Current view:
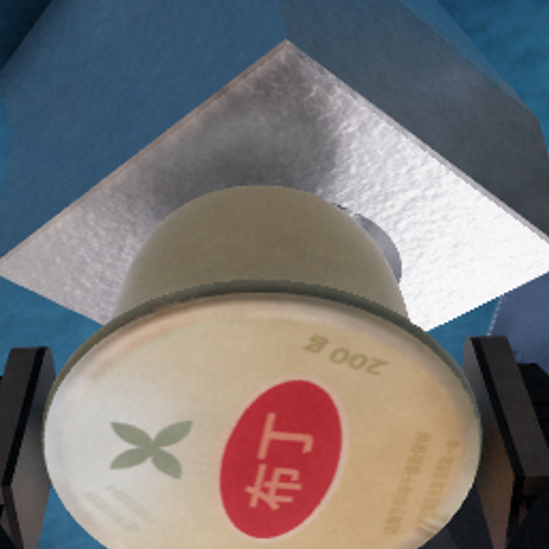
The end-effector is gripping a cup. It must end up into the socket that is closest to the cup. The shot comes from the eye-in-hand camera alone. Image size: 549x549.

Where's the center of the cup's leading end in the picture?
(258, 284)
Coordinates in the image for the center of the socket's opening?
(271, 278)
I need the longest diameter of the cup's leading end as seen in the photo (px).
246 px
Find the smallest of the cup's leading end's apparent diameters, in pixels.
192 px
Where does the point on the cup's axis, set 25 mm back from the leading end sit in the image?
(259, 363)
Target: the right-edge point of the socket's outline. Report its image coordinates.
(401, 275)
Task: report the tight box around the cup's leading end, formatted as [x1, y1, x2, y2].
[136, 182, 382, 373]
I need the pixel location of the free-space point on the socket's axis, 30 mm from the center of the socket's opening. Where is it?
(274, 387)
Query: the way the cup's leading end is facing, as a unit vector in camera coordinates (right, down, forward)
[0.03, -0.56, 0.83]
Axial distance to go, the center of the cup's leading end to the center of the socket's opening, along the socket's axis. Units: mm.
16 mm
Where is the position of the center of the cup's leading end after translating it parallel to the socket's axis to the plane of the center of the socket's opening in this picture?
(257, 225)
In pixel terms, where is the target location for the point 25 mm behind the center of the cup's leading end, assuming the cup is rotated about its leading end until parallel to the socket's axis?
(261, 386)
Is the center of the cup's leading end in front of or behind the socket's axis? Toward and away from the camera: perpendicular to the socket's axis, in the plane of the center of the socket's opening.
In front
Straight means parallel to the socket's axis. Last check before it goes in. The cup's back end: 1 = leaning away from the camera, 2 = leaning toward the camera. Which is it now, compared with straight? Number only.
2
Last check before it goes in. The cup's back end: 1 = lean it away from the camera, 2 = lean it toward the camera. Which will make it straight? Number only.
1
